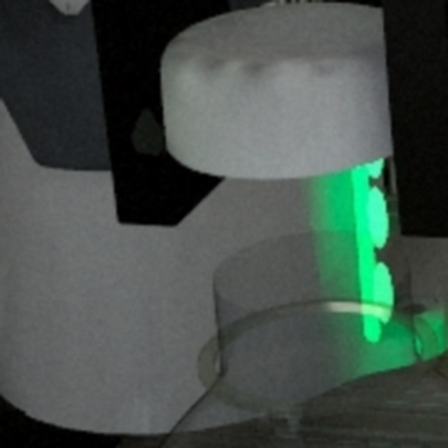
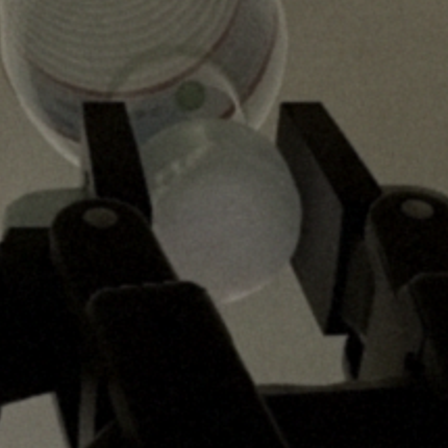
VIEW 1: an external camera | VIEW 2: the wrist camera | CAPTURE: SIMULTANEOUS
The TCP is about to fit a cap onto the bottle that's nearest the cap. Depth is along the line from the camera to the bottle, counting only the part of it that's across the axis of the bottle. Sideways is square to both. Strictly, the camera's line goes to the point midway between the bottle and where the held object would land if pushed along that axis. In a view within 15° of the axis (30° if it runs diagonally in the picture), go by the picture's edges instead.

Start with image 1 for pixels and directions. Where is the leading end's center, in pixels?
(296, 134)
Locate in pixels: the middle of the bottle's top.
(310, 269)
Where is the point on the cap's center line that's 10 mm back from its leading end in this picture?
(288, 46)
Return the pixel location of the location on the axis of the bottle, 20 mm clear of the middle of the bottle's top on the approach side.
(296, 103)
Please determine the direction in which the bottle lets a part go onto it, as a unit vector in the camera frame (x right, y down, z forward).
[0.07, 0.96, 0.27]
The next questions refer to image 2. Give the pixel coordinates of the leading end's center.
(202, 198)
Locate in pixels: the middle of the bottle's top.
(183, 141)
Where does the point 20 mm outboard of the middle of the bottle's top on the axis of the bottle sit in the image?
(204, 196)
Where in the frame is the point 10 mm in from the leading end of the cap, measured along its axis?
(213, 229)
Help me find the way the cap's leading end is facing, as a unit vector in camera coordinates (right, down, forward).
[-0.02, -0.34, 0.94]
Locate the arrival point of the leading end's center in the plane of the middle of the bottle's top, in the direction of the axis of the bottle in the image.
(185, 150)
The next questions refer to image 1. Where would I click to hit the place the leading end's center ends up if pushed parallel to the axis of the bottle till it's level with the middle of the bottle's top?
(309, 276)
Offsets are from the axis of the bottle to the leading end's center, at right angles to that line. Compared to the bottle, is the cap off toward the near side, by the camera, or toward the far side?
Toward the near side, 1.9 mm.
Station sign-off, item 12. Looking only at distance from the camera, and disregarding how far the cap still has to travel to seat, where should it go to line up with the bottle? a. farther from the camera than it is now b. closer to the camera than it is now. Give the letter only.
a
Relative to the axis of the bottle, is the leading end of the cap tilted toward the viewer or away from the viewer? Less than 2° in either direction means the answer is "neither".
neither
